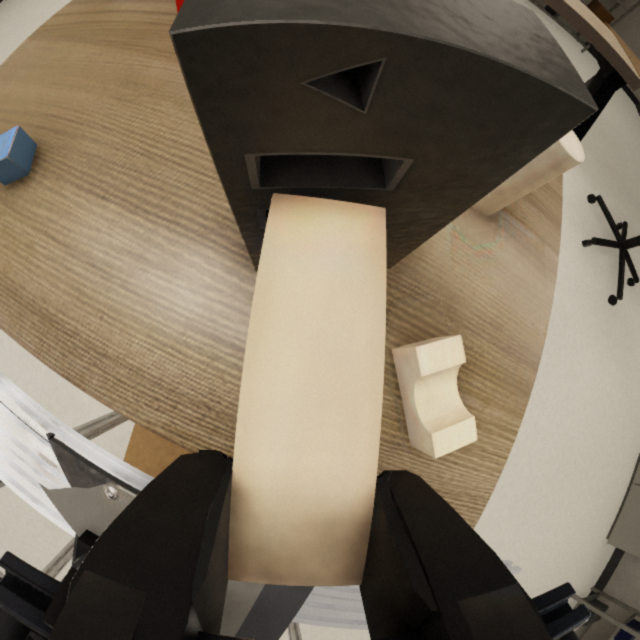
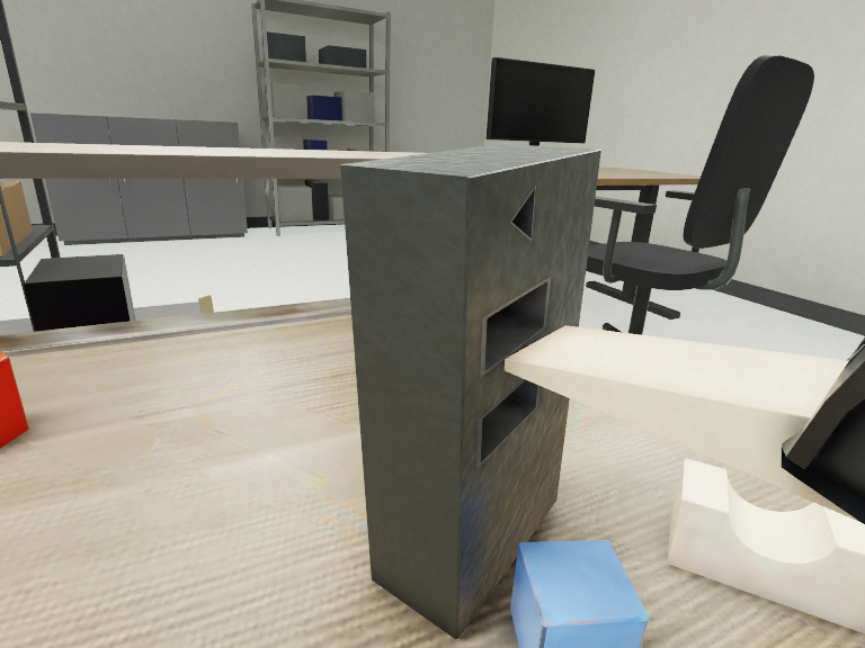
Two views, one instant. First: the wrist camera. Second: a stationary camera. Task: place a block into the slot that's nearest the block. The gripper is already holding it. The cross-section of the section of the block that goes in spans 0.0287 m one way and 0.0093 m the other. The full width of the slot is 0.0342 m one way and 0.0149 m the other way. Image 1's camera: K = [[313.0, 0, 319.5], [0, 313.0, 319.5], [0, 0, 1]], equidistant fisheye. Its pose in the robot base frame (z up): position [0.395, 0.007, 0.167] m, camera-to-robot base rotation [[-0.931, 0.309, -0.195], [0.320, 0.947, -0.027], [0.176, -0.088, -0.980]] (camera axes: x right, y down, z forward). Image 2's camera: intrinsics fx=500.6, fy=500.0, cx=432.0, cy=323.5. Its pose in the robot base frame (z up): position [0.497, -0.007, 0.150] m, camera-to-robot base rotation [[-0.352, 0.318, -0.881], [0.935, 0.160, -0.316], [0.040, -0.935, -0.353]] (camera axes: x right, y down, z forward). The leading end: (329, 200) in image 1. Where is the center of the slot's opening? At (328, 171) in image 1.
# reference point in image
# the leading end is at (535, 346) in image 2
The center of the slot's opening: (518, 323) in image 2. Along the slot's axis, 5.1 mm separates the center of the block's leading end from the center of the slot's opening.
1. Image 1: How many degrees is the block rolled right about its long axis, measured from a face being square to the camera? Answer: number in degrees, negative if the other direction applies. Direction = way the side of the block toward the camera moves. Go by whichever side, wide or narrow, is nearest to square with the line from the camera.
5

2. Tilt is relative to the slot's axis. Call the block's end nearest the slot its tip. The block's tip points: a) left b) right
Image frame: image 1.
b

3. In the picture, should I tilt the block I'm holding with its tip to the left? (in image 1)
Yes

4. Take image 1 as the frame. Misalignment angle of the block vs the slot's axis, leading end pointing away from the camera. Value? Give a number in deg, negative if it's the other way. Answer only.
8

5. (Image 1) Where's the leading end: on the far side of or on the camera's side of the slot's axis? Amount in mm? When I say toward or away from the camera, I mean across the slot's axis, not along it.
Far side, 6.0 mm

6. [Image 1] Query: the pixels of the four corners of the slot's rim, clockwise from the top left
(254, 155), (404, 160), (386, 188), (259, 187)

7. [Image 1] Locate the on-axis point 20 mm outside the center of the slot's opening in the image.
(333, 248)

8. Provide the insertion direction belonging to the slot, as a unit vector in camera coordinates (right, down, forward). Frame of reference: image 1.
[-0.05, -1.00, 0.08]

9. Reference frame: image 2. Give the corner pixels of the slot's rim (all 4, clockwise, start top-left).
(487, 318), (547, 280), (543, 327), (484, 371)

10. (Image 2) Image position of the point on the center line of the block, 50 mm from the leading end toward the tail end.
(739, 398)

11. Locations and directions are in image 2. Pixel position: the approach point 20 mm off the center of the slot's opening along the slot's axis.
(589, 342)

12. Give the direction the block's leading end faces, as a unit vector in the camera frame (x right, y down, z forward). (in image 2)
[-0.69, -0.18, 0.70]

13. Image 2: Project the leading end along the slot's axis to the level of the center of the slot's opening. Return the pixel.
(518, 341)

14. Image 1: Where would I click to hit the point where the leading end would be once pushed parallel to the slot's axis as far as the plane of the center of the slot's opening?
(328, 183)
